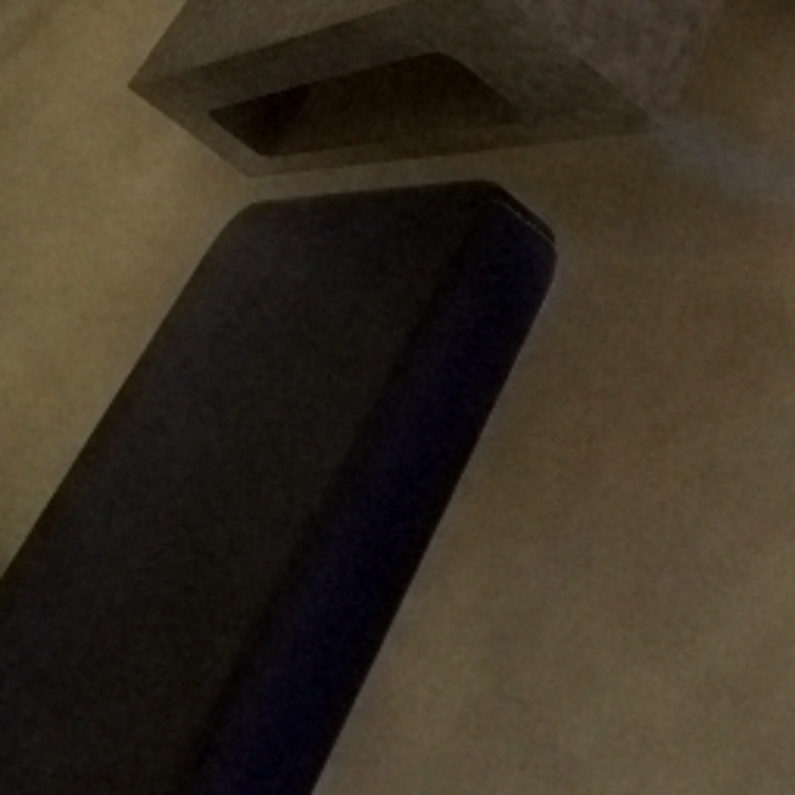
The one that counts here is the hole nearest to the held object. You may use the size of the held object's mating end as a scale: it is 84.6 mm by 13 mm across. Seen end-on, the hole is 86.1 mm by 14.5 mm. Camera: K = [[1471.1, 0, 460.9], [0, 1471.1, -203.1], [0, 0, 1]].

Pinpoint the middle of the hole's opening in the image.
[337, 113]
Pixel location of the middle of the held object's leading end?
[382, 206]
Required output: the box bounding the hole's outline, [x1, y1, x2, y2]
[214, 54, 514, 156]
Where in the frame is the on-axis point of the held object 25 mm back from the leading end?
[288, 374]
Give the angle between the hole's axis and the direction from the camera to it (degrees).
73
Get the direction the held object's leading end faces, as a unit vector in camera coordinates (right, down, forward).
[0.46, -0.73, 0.51]
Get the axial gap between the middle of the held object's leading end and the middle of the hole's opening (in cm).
0.9
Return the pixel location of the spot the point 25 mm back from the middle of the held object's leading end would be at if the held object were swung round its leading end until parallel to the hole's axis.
[286, 373]
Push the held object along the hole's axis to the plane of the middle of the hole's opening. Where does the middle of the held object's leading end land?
[413, 151]
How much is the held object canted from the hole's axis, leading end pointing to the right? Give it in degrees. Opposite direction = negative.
-1
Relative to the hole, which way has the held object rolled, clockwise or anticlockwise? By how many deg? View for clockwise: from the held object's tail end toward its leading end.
1 deg clockwise
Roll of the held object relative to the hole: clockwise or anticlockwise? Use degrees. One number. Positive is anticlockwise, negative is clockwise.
-1
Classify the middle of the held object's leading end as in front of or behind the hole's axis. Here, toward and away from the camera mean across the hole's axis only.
In front
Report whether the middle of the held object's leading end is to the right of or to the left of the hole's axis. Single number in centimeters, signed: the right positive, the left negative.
+1.2
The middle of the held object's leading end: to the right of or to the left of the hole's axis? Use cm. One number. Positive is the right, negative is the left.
+1.2
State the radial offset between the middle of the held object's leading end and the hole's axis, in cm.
1.2
